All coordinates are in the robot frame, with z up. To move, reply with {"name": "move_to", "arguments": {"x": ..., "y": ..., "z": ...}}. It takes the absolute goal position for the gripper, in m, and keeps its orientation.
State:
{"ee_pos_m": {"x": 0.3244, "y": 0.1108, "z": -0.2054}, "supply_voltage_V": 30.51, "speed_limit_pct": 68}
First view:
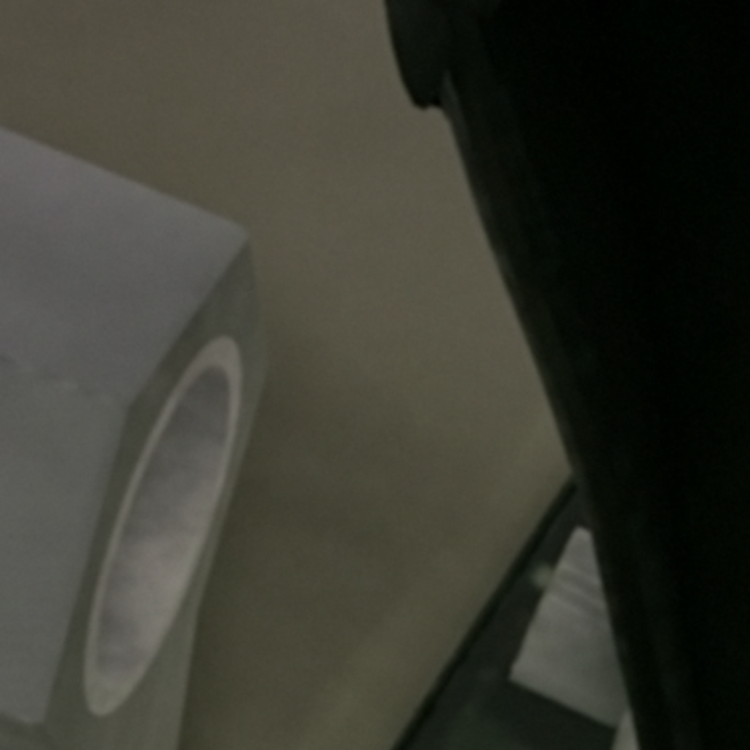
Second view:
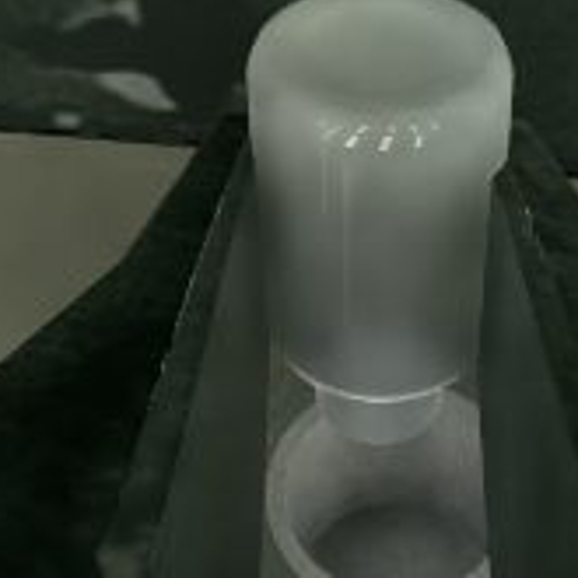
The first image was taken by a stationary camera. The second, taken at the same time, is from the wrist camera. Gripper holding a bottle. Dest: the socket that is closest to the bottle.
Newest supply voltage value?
30.51 V
